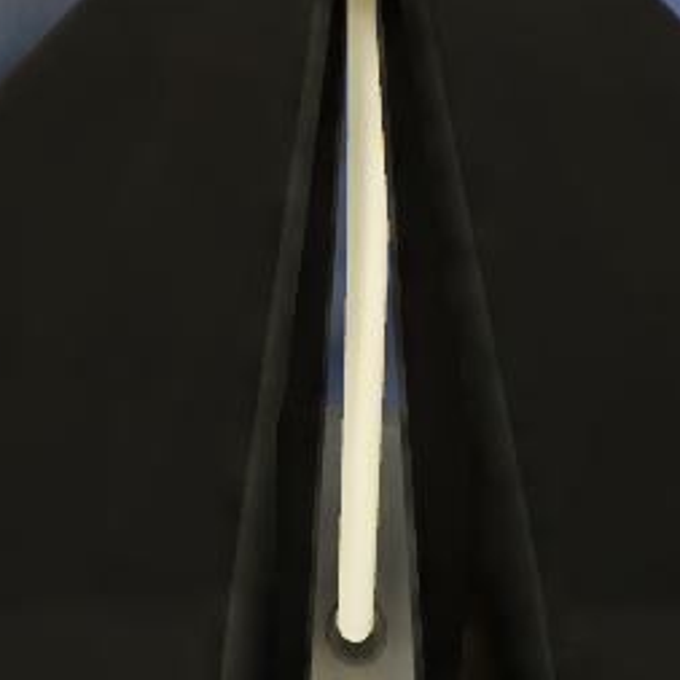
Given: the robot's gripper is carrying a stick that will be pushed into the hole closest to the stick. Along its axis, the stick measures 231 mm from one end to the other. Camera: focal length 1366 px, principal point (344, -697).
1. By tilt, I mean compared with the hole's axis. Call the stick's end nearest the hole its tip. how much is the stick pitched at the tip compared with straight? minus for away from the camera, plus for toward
+2°
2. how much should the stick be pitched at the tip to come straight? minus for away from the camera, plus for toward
-2°
